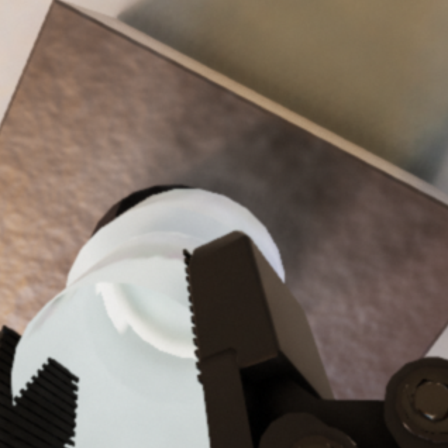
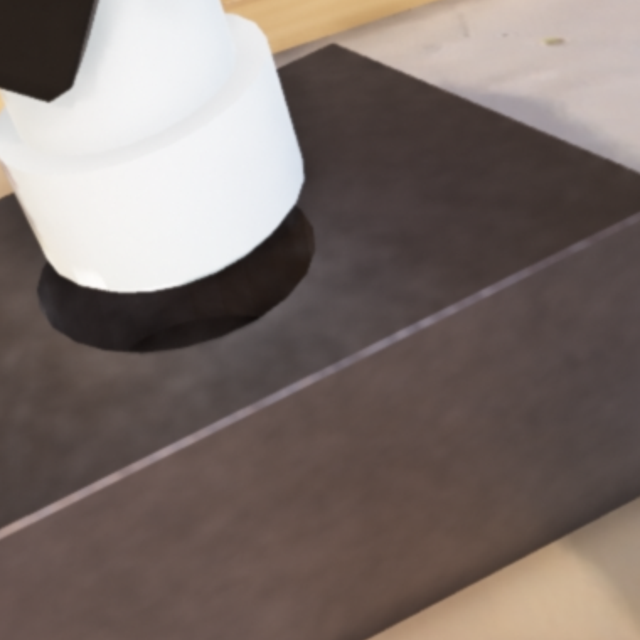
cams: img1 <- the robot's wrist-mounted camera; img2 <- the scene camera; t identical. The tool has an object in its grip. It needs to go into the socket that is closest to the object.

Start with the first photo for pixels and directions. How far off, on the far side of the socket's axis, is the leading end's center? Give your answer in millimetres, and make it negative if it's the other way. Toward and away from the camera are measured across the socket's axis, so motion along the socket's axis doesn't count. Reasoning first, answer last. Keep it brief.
The first photo: leading end at (190, 279), socket at (171, 276)
The second photo: leading end at (171, 212), socket at (170, 260)
Let g be the gap along the axis, d the offset away from the first photo's camera, and s the offset to the right in the first photo
s ≈ 3.8 mm
In the first photo it looks -0.8 mm out along the axis: 0.39 g + 0.92 d - 0.04 s = -0.8
In the second photo it looks 6.4 mm out along the axis: 0.84 g - 0.49 d + 0.25 s = 6.4
Solving: g = 4.9 mm, d = -2.8 mm
=> -2.8

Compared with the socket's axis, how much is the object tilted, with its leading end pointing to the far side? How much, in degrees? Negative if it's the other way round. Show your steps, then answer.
If it were straight, the object would be seen about 23° from end-on
It's seen about 22° from end-on
Its tail end leans 23 - 22 = 1° to the near side, so its leading end points to the far side
=> 1
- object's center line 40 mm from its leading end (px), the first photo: (132, 382)
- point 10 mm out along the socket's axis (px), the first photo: (164, 296)
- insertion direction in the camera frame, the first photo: [0.17, -0.21, 0.96]
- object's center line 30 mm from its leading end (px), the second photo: (98, 20)
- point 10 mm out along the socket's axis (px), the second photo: (153, 200)
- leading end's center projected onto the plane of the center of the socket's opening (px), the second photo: (179, 240)
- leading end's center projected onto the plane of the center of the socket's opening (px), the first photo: (192, 271)
